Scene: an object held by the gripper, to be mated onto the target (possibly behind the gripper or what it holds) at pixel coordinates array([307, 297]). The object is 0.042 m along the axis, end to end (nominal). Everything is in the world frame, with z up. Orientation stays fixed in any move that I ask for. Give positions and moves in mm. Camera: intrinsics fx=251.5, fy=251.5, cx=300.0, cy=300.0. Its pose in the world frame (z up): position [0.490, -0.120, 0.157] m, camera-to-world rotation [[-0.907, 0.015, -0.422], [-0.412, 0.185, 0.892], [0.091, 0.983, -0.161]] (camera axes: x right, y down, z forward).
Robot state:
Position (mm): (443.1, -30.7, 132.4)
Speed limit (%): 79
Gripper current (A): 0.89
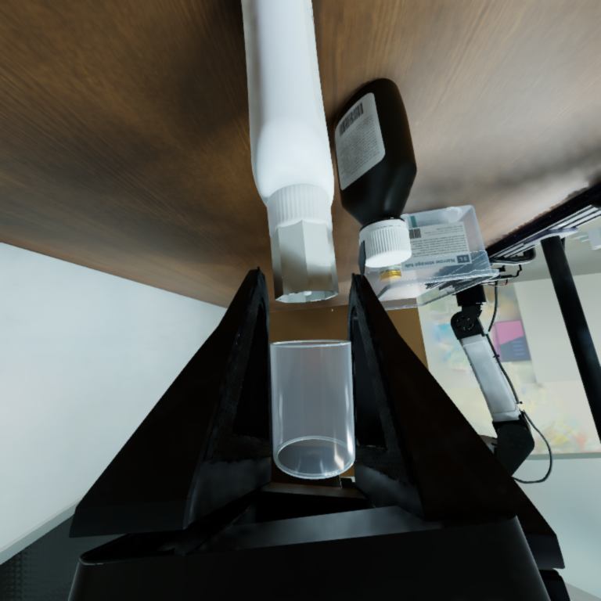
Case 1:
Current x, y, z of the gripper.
(443.1, -30.7, 132.4)
